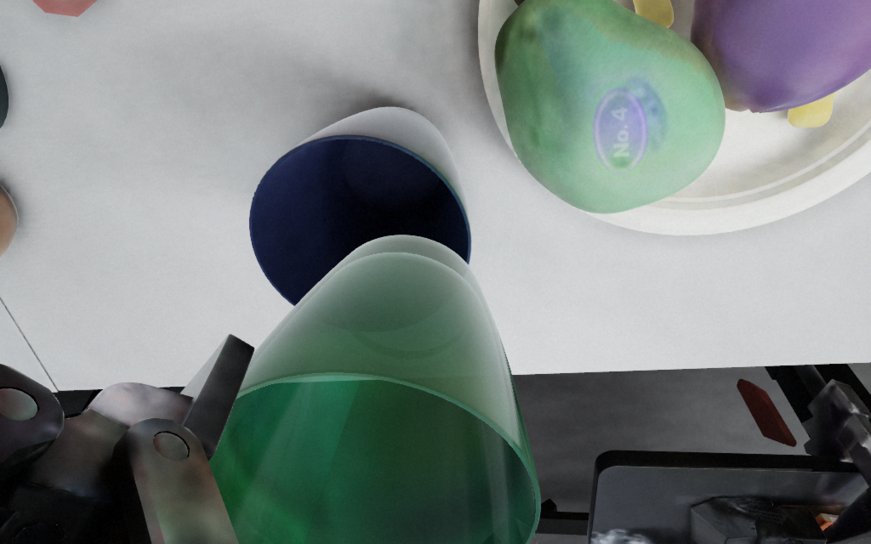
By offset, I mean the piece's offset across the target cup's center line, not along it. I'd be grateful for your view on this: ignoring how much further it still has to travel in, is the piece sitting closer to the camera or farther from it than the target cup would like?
farther

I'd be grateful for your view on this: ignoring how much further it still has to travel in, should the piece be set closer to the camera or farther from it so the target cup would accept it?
closer

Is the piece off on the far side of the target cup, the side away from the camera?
Yes

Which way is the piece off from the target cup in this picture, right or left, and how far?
Right, 21.2 mm

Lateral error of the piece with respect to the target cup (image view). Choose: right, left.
Right
